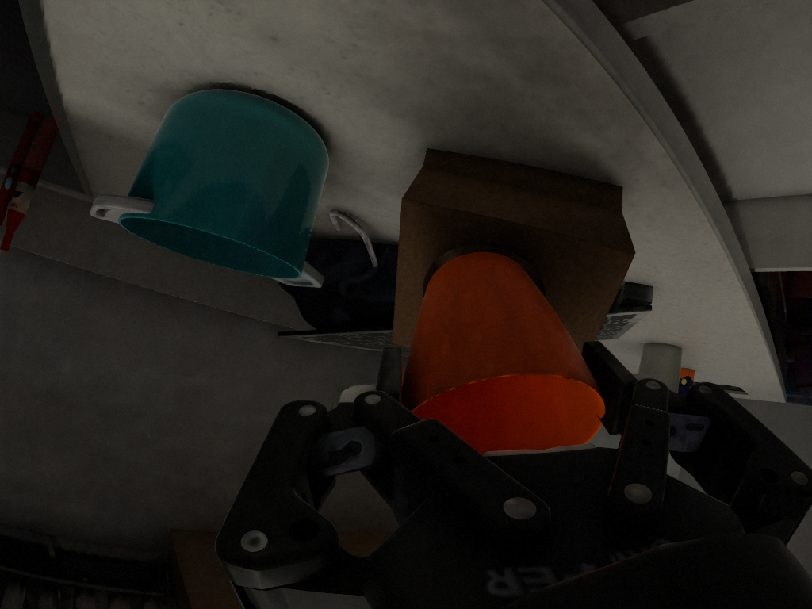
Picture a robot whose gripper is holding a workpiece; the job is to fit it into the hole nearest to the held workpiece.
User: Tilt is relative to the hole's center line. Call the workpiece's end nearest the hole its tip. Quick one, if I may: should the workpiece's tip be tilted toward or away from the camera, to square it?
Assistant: Away
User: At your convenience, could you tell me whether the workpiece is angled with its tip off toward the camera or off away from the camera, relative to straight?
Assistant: Toward
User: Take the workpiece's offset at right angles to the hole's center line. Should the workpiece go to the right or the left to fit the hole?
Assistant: It should go to the right.
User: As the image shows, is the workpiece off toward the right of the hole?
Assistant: No
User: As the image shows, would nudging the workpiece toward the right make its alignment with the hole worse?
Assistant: No
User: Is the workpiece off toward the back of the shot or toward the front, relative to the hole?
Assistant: Toward the front
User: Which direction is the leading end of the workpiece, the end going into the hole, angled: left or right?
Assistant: left
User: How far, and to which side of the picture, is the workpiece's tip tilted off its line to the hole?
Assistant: 16° to the left
